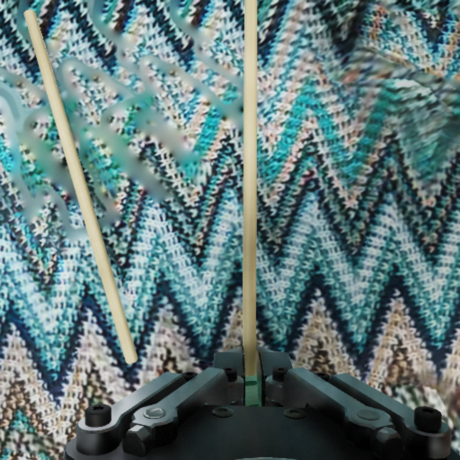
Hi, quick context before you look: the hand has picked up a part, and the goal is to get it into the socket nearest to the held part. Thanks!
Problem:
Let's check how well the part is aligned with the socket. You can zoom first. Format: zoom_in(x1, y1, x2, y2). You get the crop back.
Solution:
zoom_in(200, 310, 320, 430)
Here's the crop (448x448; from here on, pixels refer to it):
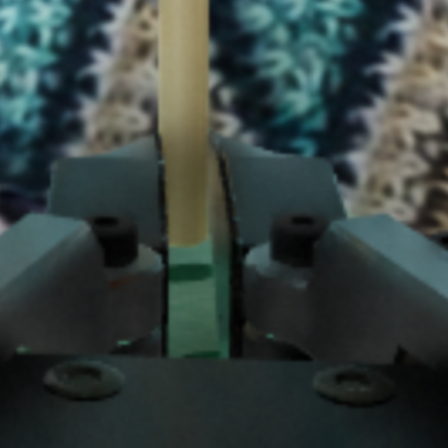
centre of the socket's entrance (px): [186, 272]
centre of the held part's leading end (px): [182, 243]
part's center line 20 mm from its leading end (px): [183, 82]
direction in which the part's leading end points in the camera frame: [-0.01, 1.00, -0.06]
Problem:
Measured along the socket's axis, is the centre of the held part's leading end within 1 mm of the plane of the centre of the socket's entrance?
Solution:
no
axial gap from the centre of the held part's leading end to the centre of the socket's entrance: 4.7 mm
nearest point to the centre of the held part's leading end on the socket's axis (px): [183, 236]
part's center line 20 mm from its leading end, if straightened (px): [170, 84]
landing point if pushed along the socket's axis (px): [185, 281]
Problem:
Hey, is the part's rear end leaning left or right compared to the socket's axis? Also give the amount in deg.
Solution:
right, 5 deg
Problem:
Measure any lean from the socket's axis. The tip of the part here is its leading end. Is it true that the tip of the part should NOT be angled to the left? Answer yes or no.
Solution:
yes
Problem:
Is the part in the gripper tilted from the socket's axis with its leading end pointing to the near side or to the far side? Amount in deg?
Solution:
near side, 3 deg
